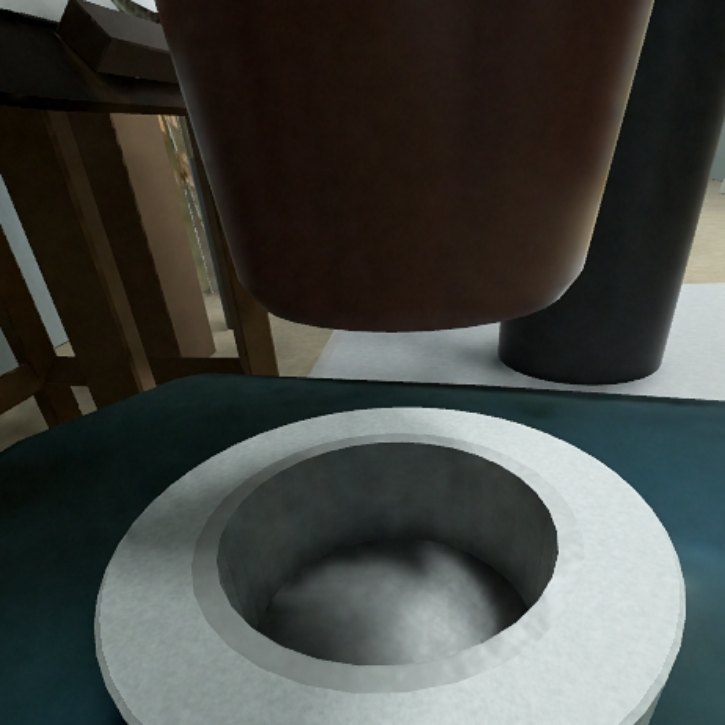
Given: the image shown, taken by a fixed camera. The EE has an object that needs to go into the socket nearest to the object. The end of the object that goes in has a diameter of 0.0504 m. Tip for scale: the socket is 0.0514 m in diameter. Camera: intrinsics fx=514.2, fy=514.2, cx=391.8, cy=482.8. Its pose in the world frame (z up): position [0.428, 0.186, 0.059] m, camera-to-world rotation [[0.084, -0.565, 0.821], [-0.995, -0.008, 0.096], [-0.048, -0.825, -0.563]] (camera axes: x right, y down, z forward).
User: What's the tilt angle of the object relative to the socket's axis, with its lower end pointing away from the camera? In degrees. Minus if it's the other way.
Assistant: -0.4

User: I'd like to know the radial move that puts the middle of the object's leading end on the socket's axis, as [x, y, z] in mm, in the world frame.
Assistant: [-13.5, 3.7, 0.0]

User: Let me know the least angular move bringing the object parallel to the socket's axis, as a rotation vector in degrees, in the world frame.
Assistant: [-1, 0, 0]

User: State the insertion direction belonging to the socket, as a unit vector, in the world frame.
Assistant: [0.00, 0.00, -1.00]

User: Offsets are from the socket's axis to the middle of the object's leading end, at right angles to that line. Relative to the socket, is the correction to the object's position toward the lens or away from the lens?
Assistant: Toward the lens

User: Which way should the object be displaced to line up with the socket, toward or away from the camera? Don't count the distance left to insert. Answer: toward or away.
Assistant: toward

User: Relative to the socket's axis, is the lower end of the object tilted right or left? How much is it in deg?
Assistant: Left, 0.6°

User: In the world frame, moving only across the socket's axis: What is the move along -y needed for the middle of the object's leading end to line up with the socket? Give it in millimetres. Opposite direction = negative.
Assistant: -3.7
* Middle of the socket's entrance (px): [386, 524]
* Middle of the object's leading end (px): [408, 285]
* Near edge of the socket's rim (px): [387, 666]
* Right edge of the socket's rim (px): [552, 516]
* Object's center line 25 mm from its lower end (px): [404, 57]
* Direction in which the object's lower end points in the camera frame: [0.04, 0.83, 0.56]

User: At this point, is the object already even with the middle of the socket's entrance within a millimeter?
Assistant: No
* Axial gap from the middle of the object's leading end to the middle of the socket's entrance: 32.5 mm
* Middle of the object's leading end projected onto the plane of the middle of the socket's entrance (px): [414, 476]
